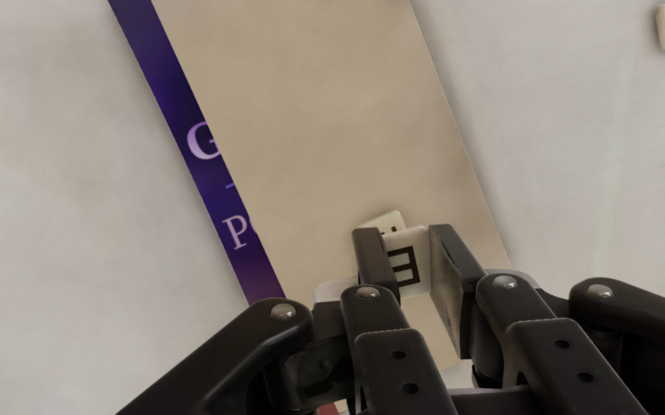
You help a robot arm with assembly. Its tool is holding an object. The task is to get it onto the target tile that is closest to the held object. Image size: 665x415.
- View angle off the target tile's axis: 14°
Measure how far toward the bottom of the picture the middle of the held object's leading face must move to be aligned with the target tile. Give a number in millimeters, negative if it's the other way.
5.4
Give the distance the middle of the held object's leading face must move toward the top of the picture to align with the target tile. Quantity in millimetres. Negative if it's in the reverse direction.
-5.4
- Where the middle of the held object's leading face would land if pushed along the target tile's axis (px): (374, 228)
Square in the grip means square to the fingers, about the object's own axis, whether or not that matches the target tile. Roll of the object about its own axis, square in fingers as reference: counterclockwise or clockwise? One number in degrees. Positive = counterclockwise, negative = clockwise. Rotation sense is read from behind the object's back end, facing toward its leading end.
10
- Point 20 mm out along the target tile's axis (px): (393, 252)
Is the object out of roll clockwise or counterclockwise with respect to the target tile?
Clockwise
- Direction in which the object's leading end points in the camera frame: [-0.06, -0.13, 0.99]
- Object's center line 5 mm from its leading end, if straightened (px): (402, 267)
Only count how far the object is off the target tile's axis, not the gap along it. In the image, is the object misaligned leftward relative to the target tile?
Yes
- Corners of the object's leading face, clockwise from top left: (361, 239), (424, 224), (437, 285), (375, 301)
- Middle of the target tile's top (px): (385, 241)
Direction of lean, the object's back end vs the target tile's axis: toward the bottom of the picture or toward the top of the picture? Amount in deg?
0°
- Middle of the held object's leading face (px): (399, 262)
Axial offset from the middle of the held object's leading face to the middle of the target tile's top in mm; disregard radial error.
Can't tell exactly from nearly end-on: probably 53 to 78 mm. A look from the side would help.
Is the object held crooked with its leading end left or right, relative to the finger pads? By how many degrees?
0°
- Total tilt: 0°
